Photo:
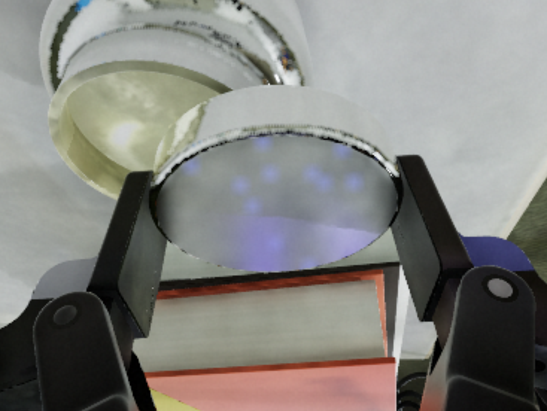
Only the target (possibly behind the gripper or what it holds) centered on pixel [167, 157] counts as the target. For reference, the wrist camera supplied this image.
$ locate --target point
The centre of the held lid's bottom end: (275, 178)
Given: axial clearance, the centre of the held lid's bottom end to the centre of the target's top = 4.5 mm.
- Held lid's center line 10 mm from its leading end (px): (276, 208)
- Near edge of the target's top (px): (165, 64)
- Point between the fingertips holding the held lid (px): (275, 178)
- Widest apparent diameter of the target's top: 236 px
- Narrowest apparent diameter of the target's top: 146 px
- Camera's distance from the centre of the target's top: 11.8 cm
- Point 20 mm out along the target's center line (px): (151, 218)
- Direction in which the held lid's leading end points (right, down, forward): [-0.04, -0.82, 0.58]
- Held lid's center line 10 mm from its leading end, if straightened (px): (273, 208)
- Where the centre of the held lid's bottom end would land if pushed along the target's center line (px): (275, 166)
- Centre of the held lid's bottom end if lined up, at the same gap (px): (164, 170)
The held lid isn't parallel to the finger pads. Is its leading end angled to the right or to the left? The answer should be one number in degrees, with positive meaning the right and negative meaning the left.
0.2
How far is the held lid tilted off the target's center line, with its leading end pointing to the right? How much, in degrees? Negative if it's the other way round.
-4.5
